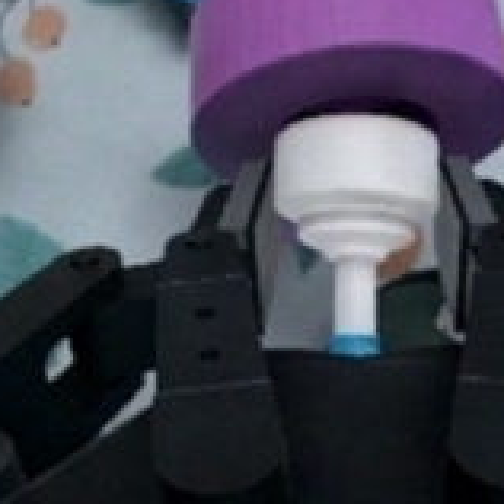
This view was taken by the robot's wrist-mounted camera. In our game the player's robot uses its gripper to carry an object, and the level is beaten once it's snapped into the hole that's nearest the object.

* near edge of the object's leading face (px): (352, 112)
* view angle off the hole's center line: 64°
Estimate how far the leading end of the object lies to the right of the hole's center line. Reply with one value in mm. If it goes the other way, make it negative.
-0.1
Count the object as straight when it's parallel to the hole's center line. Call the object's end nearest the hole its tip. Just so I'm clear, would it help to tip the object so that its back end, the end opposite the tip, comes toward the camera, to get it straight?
Yes
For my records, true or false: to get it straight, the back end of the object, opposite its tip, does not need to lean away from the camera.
True
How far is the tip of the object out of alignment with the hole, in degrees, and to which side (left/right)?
6 degrees, right
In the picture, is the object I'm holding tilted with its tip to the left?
No
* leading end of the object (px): (356, 143)
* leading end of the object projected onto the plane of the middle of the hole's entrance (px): (355, 131)
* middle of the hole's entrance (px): (356, 138)
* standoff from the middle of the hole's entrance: 2.9 mm
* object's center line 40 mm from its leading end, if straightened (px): (375, 324)
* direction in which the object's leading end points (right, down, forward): [0.02, -0.97, 0.23]
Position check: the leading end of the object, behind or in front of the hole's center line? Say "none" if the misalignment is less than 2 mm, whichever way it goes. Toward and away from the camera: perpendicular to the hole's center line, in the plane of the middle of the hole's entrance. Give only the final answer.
in front
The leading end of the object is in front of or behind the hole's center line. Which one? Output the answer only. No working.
in front
